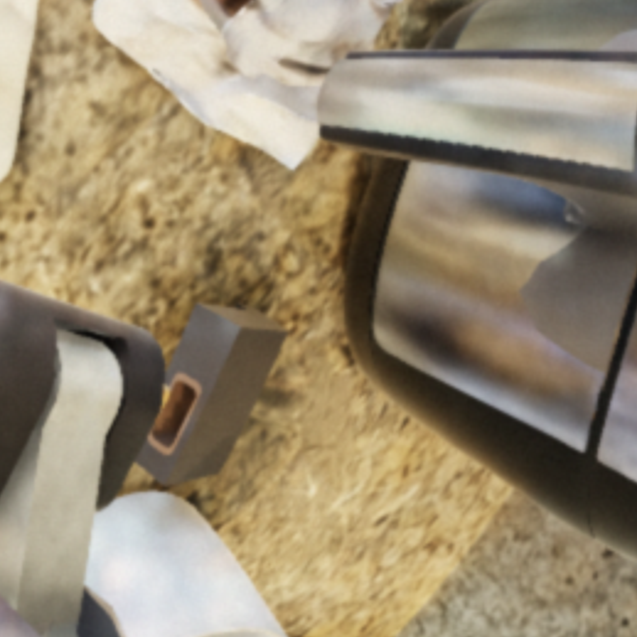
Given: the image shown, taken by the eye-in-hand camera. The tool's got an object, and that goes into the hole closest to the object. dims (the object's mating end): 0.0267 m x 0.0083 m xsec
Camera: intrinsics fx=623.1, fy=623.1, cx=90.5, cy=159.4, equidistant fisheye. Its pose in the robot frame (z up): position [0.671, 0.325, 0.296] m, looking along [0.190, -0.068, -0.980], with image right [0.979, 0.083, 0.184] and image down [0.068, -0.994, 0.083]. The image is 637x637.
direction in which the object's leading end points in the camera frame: [0.61, 0.30, 0.73]
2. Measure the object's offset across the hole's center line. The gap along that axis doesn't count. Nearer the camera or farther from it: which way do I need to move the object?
Nearer the camera.
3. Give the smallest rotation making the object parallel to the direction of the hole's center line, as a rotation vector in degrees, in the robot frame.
[1, -5, 3]
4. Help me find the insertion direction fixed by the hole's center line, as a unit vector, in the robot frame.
[0.82, -0.25, -0.52]
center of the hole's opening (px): (173, 414)
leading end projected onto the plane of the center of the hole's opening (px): (168, 407)
